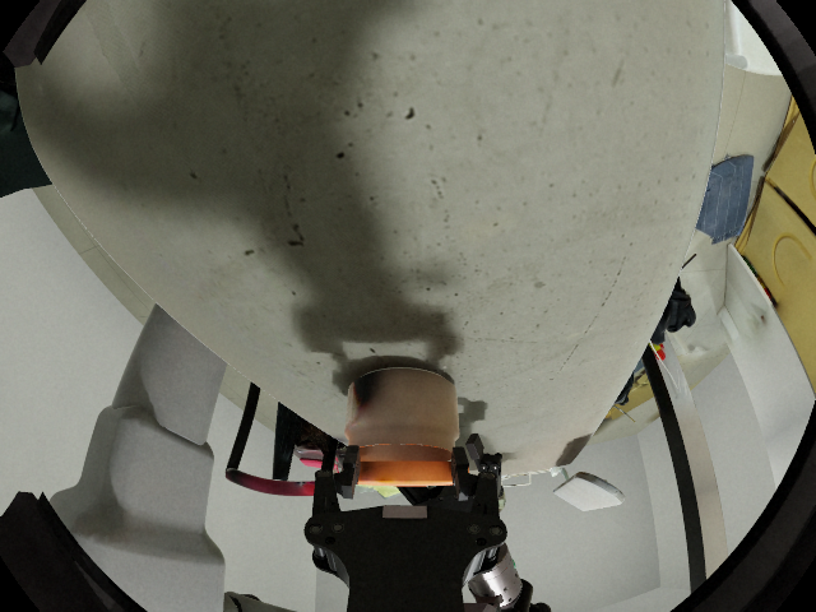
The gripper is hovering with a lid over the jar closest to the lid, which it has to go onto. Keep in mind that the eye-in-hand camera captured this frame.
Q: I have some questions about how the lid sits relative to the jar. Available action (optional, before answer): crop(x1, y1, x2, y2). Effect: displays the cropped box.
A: crop(280, 330, 540, 590)
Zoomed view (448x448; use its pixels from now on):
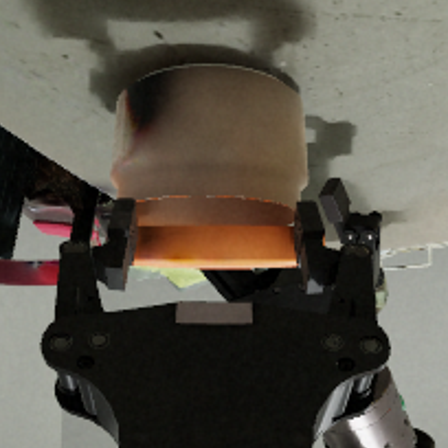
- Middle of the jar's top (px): (208, 218)
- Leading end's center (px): (217, 234)
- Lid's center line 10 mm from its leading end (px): (217, 257)
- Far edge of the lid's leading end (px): (216, 241)
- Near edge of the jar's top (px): (207, 194)
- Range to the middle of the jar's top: 26.4 cm
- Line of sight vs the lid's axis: 86 degrees
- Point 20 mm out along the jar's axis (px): (208, 261)
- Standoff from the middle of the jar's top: 10.2 mm
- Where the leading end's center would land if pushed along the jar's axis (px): (217, 212)
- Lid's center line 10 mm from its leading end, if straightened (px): (217, 257)
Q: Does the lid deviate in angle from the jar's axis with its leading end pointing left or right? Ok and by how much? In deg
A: 0 degrees
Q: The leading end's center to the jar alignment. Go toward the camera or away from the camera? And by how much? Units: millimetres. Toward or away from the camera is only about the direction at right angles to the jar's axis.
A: Unclear from this view: somewhere between 2.0 mm away and 21.0 mm away. A closer look or another angle would help.
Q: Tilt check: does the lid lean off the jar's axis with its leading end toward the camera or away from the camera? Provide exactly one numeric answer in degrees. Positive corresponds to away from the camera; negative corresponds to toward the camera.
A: -7
